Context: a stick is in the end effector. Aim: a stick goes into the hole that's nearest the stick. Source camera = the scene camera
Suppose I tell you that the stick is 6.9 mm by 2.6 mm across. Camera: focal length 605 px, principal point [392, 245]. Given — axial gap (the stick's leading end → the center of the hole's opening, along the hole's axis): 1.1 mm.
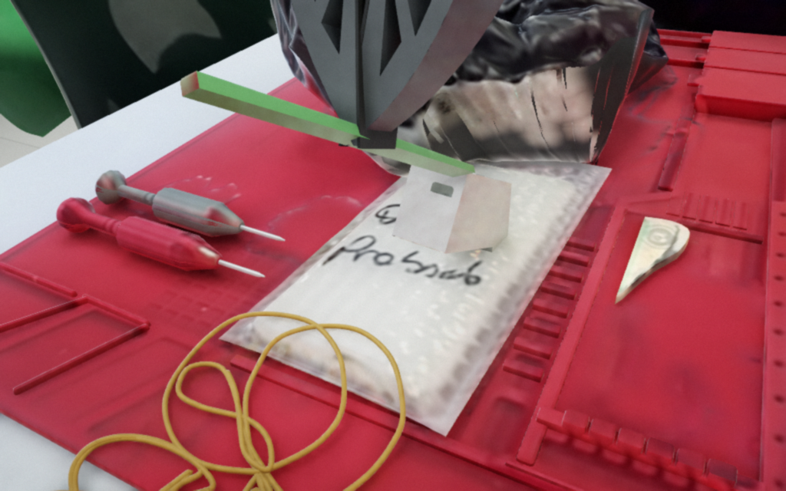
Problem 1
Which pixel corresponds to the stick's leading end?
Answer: [465, 170]
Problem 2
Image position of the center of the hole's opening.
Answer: [442, 189]
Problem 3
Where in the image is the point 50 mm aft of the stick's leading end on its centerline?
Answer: [406, 152]
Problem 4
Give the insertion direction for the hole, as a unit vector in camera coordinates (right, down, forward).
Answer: [0.41, -0.03, 0.91]
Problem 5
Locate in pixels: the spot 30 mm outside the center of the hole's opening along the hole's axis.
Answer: [406, 183]
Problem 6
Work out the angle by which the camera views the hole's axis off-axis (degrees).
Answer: 20°
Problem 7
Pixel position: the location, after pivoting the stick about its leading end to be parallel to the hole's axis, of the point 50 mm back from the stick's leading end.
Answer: [403, 154]
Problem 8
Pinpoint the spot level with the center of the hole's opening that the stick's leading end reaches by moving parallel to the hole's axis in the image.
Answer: [466, 171]
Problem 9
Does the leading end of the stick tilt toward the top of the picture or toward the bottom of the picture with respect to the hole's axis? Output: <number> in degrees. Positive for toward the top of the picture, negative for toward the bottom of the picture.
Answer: -1
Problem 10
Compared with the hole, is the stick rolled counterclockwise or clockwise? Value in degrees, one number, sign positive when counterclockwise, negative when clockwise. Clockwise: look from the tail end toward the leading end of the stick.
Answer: 28
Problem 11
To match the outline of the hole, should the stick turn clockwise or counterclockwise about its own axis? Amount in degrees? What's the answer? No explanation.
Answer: Clockwise, 28°
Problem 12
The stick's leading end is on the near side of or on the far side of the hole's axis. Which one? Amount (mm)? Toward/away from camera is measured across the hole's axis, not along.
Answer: Near side, 7 mm
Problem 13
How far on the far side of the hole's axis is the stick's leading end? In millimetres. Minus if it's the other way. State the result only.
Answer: -7
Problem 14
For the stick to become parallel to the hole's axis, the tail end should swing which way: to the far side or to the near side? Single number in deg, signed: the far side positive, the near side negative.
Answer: 1
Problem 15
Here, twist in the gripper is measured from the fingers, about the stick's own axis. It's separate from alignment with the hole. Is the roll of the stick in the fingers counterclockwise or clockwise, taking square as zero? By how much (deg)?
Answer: Counterclockwise, 25°
